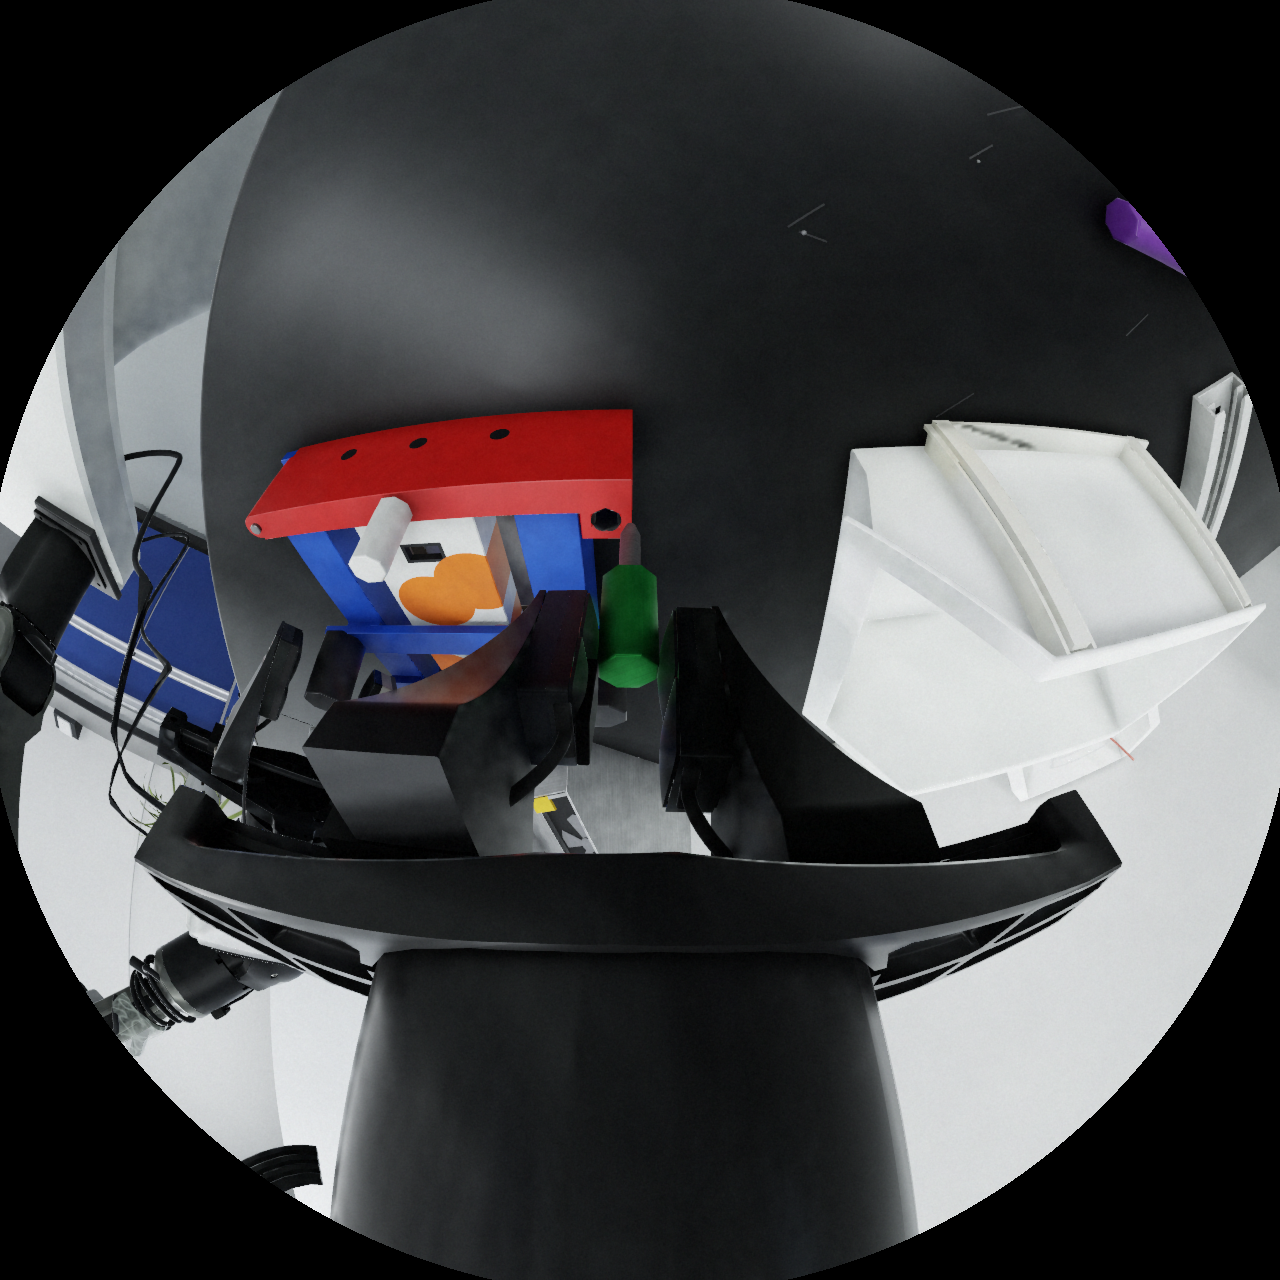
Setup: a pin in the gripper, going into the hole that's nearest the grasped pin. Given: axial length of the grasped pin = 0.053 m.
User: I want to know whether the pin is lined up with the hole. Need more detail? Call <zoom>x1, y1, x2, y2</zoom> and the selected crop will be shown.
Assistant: <zoom>590, 490, 720, 620</zoom>
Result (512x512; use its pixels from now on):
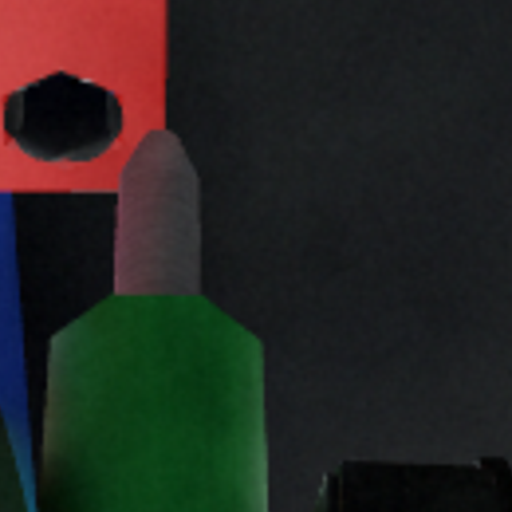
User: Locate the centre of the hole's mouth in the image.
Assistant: (62, 121)
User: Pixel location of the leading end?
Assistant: (159, 141)
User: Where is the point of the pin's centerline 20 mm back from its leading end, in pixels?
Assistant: (156, 320)
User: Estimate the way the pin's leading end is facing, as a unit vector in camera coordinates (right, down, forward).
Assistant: [0.00, -0.80, 0.60]
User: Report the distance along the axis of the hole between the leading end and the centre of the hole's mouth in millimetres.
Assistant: 2.6 mm
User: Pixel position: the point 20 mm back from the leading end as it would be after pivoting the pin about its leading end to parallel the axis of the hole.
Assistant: (157, 336)
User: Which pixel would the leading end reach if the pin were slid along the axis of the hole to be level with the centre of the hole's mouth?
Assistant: (159, 118)
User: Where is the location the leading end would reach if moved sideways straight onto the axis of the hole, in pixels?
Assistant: (61, 144)
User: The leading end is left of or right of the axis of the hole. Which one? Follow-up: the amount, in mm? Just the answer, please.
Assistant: 7.6 mm right
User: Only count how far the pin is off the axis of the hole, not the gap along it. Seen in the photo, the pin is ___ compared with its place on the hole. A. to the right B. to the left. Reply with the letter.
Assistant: A
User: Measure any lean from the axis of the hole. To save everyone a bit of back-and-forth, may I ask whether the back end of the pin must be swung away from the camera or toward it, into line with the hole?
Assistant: Away
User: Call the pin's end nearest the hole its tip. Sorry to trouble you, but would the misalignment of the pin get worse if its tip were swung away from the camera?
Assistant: Yes
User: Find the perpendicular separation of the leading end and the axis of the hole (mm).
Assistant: 7.6
